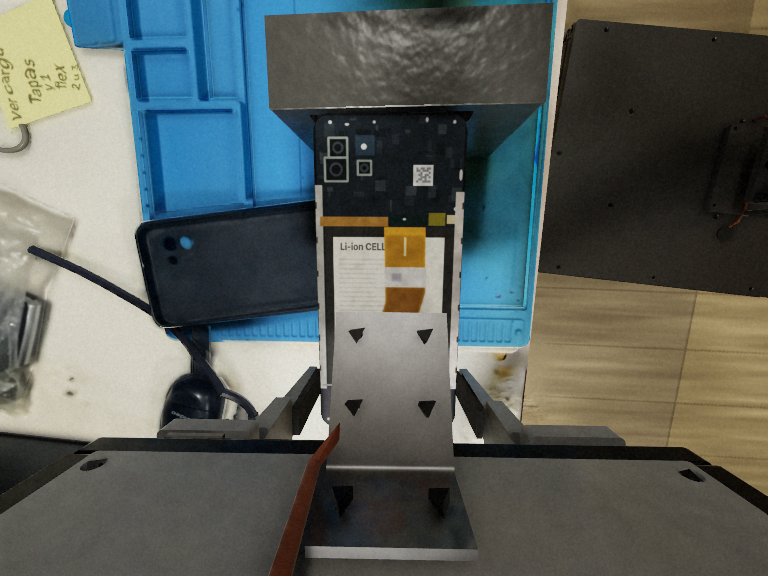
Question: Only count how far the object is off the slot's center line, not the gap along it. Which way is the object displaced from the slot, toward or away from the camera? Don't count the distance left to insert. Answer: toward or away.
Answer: toward
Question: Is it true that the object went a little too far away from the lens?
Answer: No
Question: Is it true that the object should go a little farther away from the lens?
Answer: Yes
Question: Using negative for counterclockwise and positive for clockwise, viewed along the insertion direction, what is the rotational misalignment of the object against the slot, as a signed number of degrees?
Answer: +2°
